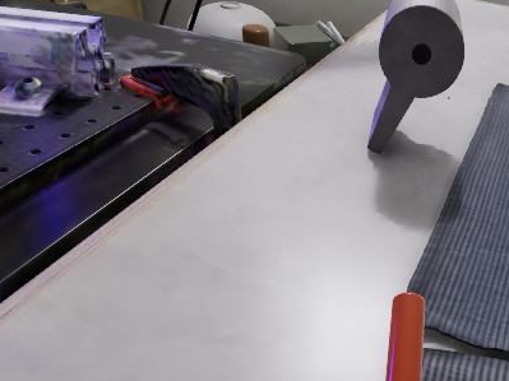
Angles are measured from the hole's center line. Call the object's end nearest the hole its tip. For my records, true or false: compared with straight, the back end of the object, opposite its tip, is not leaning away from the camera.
False

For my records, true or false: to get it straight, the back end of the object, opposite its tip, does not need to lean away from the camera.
True

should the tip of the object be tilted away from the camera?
yes

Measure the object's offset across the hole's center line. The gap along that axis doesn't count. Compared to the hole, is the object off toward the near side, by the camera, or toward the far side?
Toward the near side, 6.3 mm.

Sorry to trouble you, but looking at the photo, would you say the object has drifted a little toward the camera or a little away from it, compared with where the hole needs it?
toward

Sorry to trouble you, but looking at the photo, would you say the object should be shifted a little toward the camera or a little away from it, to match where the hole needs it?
away
